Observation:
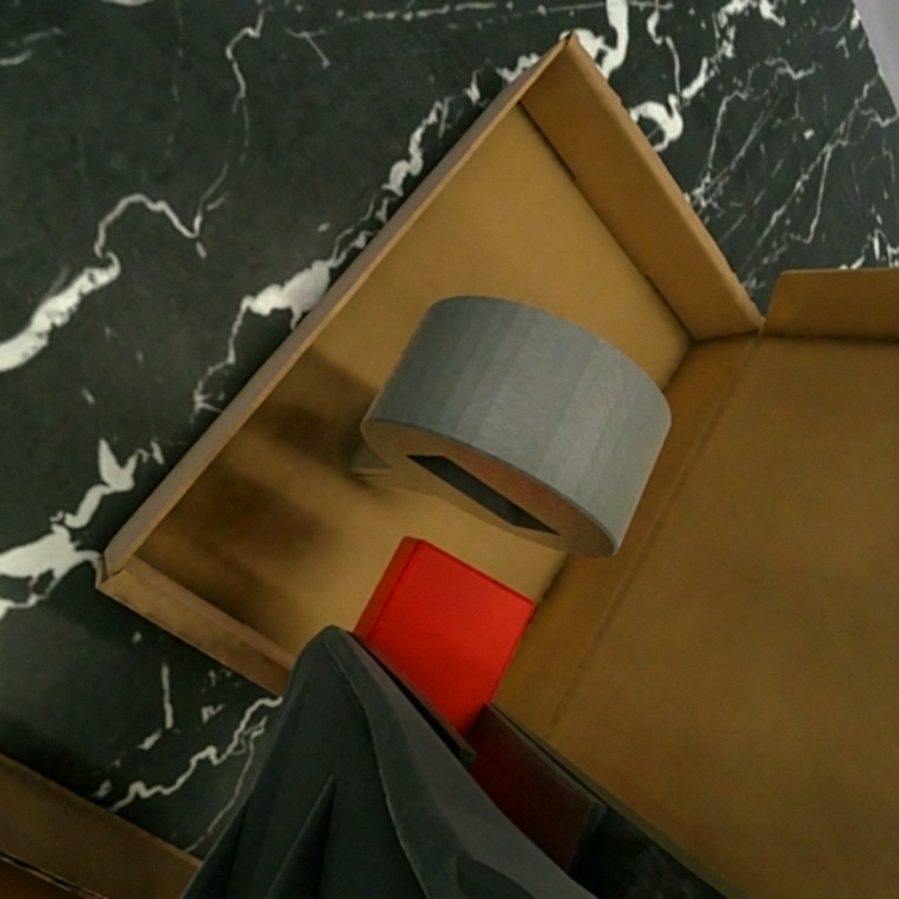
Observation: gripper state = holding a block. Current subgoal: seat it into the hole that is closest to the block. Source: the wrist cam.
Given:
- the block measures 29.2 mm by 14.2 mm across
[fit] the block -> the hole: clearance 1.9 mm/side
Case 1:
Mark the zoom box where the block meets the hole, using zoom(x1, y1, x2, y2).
zoom(350, 390, 660, 700)
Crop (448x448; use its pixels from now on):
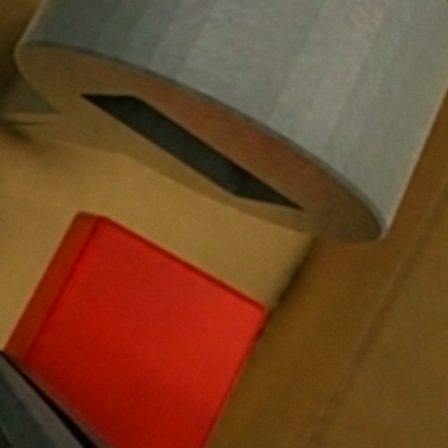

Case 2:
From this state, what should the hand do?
Roll the block 12 degrees clockwise, as seen from its tail end. Move the block 4 mm left and 6 mm toward the camera. Then push it straight in.

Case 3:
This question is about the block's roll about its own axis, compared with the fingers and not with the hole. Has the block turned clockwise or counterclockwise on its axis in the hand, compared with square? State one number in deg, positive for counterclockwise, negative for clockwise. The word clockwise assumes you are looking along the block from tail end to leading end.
12

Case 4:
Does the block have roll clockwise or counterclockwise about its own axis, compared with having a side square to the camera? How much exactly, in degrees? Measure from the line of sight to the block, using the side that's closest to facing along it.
21 degrees clockwise
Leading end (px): (172, 257)
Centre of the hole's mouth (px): (191, 152)
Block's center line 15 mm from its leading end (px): (124, 351)
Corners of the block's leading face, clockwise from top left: (76, 207), (102, 213), (272, 309), (231, 294)
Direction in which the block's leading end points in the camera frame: [0.46, -0.86, 0.23]
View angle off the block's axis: 86 degrees
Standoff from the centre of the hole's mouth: 14 mm
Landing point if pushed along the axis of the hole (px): (213, 172)
